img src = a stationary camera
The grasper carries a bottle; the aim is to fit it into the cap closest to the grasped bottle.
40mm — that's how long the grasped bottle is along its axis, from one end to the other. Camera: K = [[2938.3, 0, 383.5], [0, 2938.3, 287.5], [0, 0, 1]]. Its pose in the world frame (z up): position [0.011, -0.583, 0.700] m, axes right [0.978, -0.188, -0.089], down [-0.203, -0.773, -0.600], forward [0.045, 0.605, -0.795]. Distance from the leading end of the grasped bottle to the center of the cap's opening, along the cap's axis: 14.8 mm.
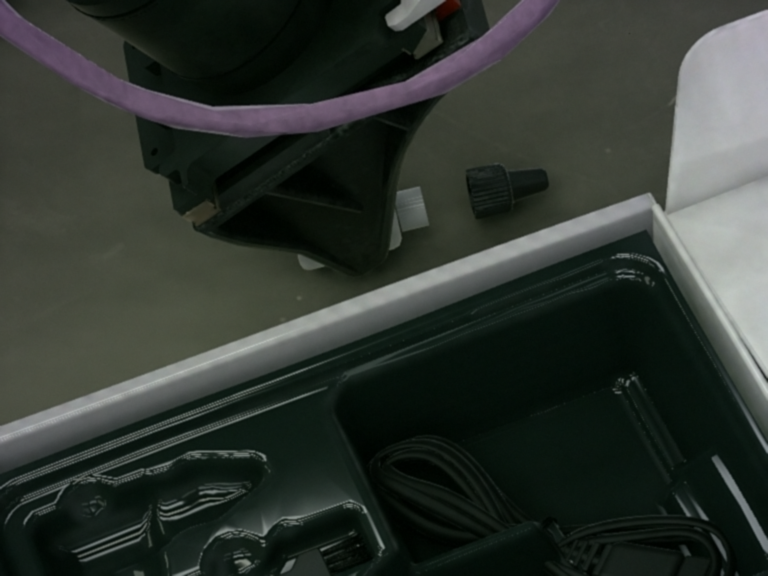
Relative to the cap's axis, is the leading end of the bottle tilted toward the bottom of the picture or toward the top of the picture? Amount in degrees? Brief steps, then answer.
Leading end at (424, 205)
10 mm back along its center line: (391, 213)
If it were straight, that would be at (391, 212)
The difference has a component of 1.3 px toward the bottom of the picture
At about 3.35 px/mm, that's 1.3 / 3.35 = 0.4 mm
Its back end leans asin(0.4 / 10) = 2° that way, so its leading end points toward the top of the picture
Answer: up, 2°

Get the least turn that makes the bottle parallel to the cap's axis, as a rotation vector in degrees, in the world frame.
[0, 4, 1]

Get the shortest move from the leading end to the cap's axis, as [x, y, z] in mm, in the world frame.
[0.0, 5.3, -5.7]

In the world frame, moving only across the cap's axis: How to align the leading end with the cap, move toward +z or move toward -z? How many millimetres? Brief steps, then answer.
Move toward the bottom of the picture ≈ -0.5 mm, along [0.00, -0.78, -0.63]
Move away from the viewer ≈ 7.8 mm, along [0.00, 0.63, -0.78]
z: -0.5 × -0.63 + 7.8 × -0.78 = -5.8 mm
Answer: -z, 5.8 mm

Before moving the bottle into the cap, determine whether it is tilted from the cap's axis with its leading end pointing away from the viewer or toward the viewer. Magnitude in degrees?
toward, 4°

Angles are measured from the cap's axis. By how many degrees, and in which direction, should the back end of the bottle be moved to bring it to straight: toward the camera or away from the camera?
4°, toward the camera

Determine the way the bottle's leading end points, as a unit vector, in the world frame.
[1.00, -0.01, 0.07]

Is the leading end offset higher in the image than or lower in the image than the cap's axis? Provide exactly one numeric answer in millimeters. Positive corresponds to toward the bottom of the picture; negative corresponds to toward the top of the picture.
+0.5

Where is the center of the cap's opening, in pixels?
(470, 194)

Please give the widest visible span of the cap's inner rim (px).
42 px

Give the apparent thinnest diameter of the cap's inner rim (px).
4 px

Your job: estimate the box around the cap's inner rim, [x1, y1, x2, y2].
[465, 173, 475, 215]

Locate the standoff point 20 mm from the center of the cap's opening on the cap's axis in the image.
(405, 207)

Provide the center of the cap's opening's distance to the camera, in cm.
88.7 cm

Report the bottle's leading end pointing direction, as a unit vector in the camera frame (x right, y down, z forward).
[0.97, -0.24, -0.02]

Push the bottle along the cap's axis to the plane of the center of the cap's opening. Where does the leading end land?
(472, 195)
